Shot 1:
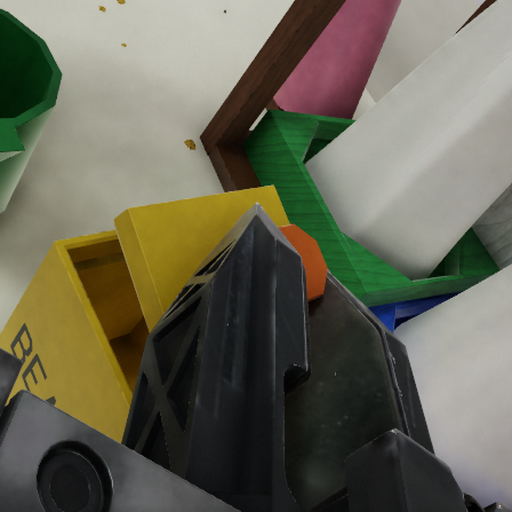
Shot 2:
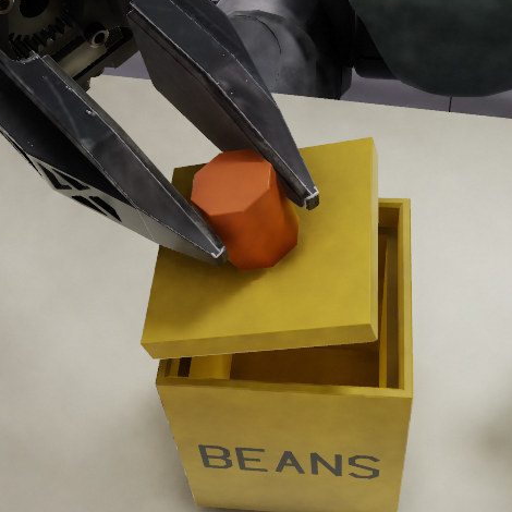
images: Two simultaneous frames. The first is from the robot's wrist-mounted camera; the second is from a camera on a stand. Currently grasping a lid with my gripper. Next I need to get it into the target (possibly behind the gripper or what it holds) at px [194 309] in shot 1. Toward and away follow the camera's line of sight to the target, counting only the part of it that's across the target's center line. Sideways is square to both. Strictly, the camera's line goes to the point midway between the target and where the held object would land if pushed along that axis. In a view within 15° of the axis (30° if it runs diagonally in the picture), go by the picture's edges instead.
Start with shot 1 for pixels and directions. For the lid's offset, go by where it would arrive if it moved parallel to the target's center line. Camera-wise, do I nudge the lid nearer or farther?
farther

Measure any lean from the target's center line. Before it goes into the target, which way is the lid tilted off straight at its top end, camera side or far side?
Camera side

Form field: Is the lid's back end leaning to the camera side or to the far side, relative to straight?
The back end leans 4° to the camera side.

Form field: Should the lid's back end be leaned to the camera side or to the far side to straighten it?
The back end should be leaned 4° to the far side.

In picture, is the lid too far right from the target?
Yes

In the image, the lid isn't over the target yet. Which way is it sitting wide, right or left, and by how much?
Right, 3.5 mm

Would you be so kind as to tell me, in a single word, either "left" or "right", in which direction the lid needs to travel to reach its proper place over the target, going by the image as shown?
left

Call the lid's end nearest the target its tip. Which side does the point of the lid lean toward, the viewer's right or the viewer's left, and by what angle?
The viewer's left, 14°

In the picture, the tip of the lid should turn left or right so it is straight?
right

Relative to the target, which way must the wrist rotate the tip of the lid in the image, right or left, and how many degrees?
Right, 14 degrees
